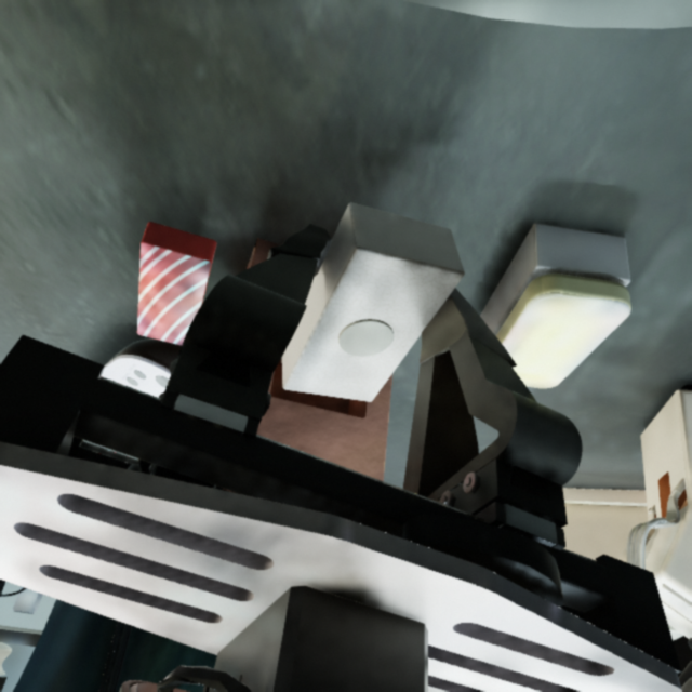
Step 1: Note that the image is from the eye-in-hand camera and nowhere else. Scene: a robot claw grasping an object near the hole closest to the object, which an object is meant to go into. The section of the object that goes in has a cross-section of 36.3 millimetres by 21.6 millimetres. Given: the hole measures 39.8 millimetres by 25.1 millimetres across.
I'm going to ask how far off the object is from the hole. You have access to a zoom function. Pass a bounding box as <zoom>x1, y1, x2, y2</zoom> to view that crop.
<zoom>180, 210, 450, 480</zoom>
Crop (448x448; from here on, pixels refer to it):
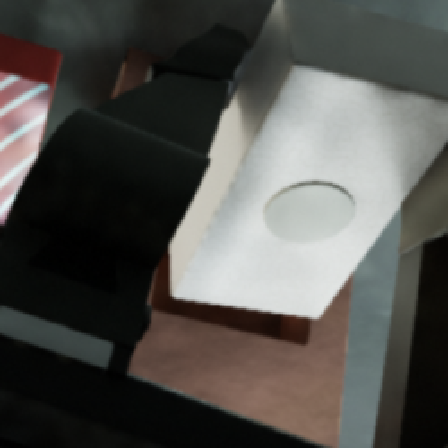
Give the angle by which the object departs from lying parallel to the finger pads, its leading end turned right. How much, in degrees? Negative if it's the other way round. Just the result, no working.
4
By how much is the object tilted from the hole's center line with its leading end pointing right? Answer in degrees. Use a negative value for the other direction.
-3
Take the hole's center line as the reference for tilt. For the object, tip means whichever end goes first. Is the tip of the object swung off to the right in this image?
No.
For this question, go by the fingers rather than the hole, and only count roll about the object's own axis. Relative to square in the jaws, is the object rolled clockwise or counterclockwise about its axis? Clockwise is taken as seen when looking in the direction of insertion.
counterclockwise
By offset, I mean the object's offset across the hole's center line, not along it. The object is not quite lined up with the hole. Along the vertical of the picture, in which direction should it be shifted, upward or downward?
Upward
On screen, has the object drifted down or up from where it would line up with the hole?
Down
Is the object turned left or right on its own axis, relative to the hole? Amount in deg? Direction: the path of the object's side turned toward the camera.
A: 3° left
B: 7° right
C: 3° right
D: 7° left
B
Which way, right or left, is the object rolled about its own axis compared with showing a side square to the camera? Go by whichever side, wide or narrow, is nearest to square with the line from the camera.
right
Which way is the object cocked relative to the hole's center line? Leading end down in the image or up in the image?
down
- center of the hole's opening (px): (237, 280)
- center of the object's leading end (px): (243, 272)
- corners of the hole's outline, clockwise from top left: (167, 215), (317, 254), (308, 346), (149, 309)
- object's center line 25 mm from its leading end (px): (282, 206)
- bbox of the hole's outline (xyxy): [149, 215, 317, 346]
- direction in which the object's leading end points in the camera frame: [-0.37, 0.61, 0.70]
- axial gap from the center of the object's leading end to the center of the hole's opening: 9.1 mm
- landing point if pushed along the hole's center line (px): (231, 286)
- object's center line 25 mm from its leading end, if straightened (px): (278, 229)
